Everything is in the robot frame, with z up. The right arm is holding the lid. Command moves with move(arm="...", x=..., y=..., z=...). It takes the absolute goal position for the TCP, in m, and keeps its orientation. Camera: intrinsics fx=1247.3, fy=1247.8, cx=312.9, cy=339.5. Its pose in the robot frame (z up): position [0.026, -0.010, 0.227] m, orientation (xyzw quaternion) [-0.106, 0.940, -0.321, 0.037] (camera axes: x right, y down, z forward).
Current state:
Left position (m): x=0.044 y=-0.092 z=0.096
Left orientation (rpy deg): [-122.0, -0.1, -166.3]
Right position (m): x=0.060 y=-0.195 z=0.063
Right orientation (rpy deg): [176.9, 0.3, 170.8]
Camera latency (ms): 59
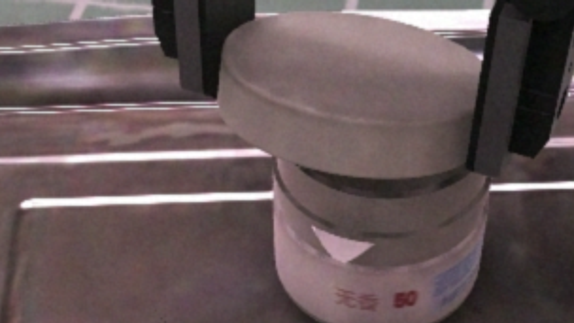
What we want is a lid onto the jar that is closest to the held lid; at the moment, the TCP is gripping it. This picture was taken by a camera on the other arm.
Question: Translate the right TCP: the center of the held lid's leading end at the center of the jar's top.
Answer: move(arm="right", x=0.055, y=-0.207, z=0.052)
